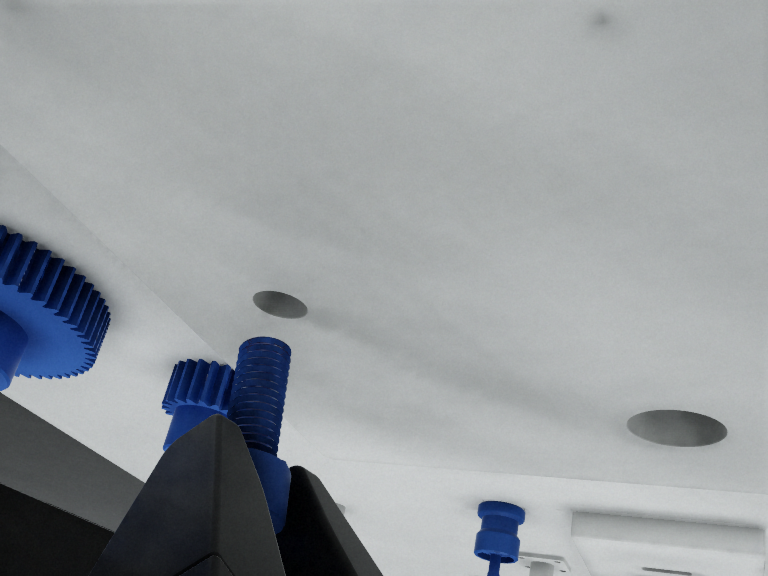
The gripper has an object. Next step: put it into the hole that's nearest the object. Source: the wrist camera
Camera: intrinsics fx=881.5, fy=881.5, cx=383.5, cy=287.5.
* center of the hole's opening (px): (280, 305)
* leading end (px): (265, 351)
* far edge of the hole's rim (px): (276, 316)
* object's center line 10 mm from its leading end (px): (256, 406)
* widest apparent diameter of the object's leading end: 53 px
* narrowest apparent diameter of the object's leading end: 30 px
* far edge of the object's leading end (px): (261, 365)
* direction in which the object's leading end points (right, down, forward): [0.05, -0.77, 0.64]
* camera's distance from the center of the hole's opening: 14.5 cm
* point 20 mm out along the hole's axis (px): (247, 419)
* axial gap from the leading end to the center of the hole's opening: 9.6 mm
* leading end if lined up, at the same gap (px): (265, 358)
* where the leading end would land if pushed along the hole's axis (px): (280, 297)

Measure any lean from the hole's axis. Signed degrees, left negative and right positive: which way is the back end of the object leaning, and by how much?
+6°

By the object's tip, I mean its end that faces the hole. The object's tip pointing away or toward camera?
away

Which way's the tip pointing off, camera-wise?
Away from the camera.

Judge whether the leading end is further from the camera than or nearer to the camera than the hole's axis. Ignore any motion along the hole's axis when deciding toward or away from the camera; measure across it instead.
nearer

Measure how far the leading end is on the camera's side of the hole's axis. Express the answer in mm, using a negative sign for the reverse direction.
2.9
